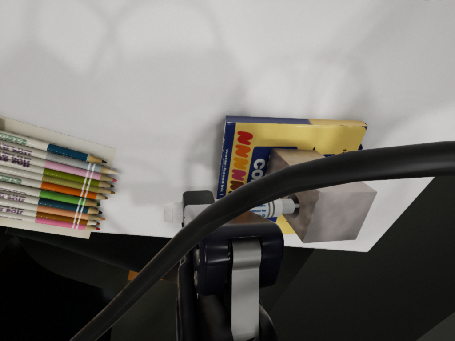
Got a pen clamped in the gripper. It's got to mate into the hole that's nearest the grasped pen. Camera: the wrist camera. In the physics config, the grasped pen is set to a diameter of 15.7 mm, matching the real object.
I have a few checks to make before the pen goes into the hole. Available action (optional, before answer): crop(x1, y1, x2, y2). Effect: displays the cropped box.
crop(230, 160, 340, 270)
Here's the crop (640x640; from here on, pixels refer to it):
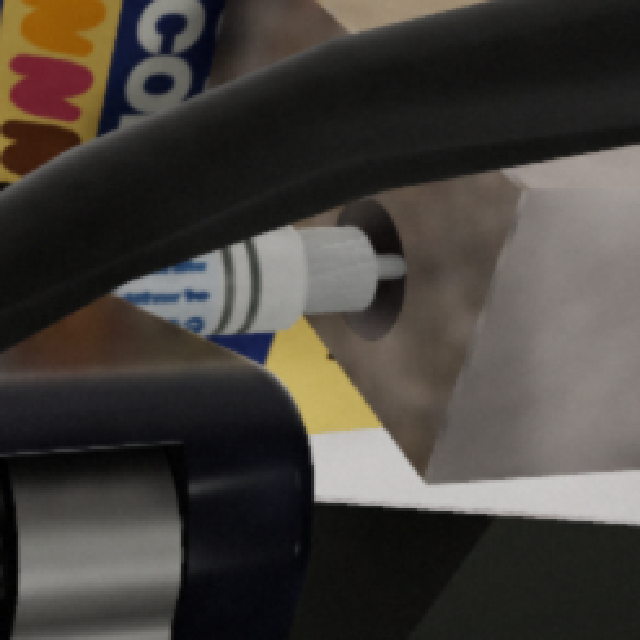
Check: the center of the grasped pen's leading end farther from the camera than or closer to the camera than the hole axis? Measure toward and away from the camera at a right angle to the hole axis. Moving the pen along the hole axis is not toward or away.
closer
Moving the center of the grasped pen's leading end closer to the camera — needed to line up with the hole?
no
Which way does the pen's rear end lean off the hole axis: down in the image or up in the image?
down
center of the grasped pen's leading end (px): (404, 265)
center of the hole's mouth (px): (365, 268)
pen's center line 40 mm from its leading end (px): (139, 280)
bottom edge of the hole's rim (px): (370, 340)
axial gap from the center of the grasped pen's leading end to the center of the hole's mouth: 2 mm
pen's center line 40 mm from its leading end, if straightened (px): (138, 272)
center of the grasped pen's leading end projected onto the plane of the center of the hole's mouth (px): (414, 265)
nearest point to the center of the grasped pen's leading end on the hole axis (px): (356, 268)
